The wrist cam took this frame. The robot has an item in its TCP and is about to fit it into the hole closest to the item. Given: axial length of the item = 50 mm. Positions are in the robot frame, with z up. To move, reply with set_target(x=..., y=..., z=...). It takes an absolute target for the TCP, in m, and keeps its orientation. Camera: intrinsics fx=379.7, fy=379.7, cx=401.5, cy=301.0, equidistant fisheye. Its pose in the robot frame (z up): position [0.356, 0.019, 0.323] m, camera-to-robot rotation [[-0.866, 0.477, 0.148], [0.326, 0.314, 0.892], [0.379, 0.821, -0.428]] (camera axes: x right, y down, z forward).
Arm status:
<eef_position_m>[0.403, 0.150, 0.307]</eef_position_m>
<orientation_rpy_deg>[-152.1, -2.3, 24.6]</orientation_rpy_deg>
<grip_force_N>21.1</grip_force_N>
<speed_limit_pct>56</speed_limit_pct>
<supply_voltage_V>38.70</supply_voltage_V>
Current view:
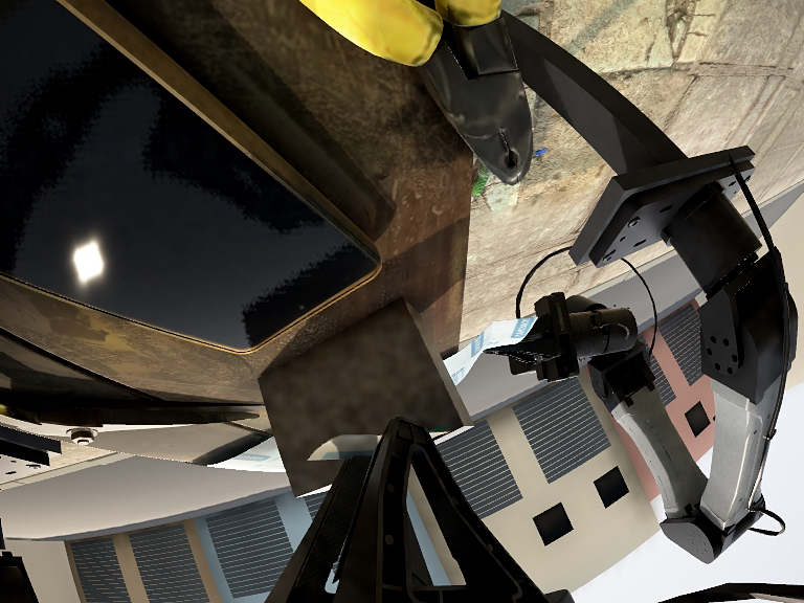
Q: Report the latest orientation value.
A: [-152.1, -2.3, 24.6]
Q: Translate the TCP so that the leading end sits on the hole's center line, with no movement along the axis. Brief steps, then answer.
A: Now at [0.403, 0.150, 0.307]
Move by [0.008, 0.000, -0.006]
x: 0.403 + 0.008 = 0.411
y: 0.150 + 0.000 = 0.150
z: 0.307 - 0.006 = 0.301
So: set_target(x=0.411, y=0.150, z=0.301)
